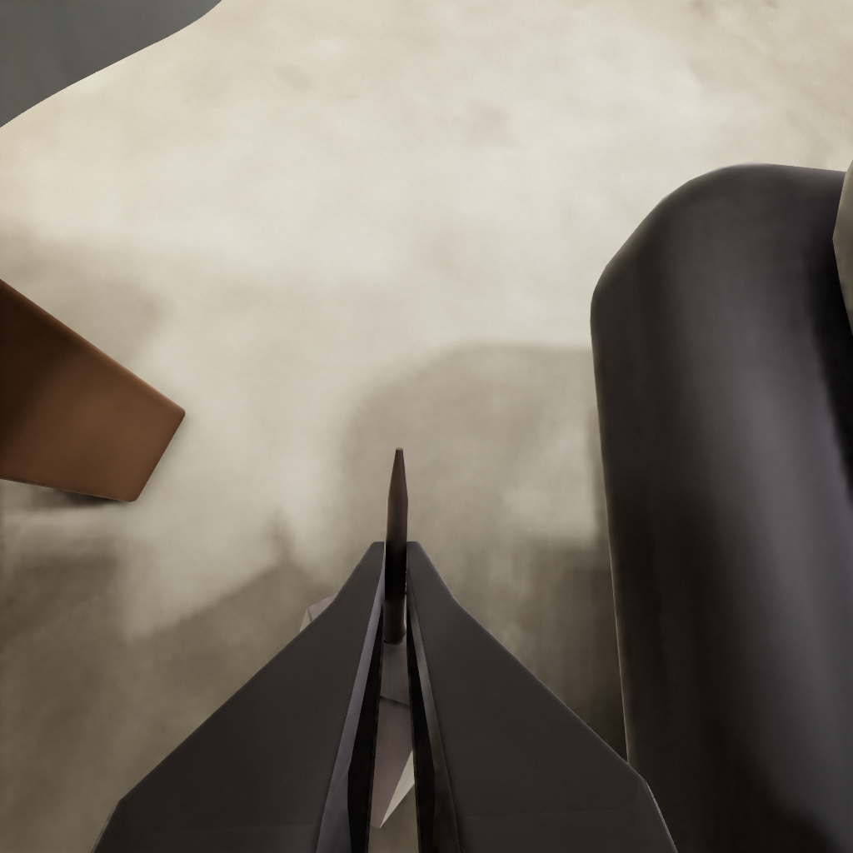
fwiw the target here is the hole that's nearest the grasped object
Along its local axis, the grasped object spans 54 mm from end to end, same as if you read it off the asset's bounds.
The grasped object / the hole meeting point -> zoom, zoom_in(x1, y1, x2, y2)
zoom_in(310, 530, 510, 730)
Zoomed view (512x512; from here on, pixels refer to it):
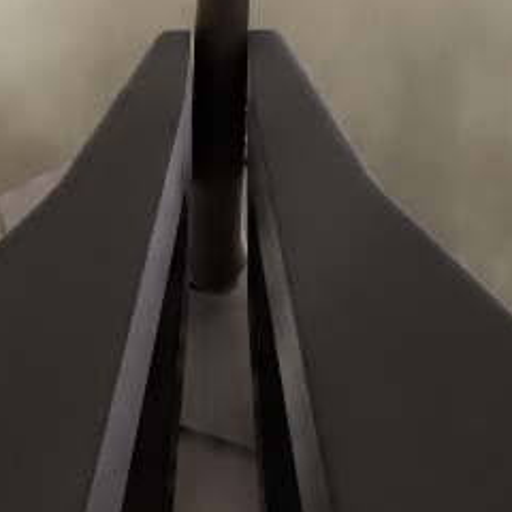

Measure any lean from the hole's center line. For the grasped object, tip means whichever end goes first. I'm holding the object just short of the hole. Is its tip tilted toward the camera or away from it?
Away from the camera.

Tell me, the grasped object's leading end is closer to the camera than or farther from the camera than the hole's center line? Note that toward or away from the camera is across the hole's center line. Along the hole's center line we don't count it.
Closer

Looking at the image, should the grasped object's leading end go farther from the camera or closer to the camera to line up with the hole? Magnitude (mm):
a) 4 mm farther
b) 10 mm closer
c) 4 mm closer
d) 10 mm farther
a

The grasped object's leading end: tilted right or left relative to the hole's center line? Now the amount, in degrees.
14.4° right

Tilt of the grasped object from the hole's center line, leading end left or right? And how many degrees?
14.4° right

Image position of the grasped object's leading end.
(214, 268)

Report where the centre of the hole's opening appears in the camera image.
(206, 267)

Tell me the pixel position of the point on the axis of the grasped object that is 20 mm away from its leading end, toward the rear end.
(219, 110)

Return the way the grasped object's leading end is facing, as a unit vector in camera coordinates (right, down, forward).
[-0.05, 0.94, 0.33]

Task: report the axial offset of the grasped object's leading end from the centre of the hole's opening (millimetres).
3

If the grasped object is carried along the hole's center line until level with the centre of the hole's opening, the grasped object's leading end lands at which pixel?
(205, 293)
